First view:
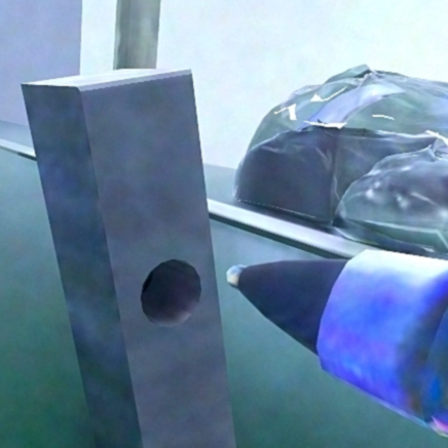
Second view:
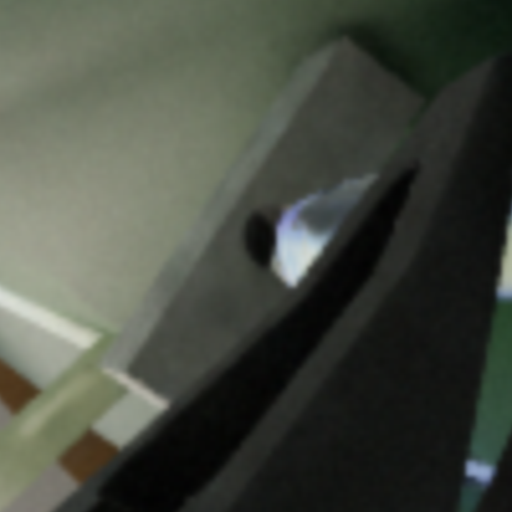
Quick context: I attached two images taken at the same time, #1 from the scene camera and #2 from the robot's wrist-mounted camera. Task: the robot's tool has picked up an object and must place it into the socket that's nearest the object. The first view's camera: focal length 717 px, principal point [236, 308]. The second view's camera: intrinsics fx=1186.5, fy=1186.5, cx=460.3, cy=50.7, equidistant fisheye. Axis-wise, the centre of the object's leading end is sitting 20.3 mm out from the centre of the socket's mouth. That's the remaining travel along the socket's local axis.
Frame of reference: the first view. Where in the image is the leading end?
[231, 274]
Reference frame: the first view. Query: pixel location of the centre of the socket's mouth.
[171, 293]
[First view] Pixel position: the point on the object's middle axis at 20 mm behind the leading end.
[307, 299]
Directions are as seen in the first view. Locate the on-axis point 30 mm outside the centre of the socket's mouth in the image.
[261, 335]
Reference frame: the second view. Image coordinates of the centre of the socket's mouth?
[275, 236]
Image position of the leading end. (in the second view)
[279, 261]
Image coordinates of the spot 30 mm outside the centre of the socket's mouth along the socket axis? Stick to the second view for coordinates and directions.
[326, 228]
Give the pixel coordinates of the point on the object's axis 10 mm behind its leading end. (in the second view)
[294, 259]
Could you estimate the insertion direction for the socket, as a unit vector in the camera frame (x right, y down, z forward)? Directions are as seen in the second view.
[-0.47, 0.19, 0.86]
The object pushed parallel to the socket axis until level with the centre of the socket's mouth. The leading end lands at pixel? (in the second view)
[248, 264]
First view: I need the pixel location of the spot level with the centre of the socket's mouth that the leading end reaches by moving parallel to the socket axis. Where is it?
[173, 252]
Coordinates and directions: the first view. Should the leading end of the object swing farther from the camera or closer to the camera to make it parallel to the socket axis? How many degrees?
1.1° farther
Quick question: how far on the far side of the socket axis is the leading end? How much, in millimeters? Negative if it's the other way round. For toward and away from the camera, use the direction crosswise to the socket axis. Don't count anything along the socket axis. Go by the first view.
-4
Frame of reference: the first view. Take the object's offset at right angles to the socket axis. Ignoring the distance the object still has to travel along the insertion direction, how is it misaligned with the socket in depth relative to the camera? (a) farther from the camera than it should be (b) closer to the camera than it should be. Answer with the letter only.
b
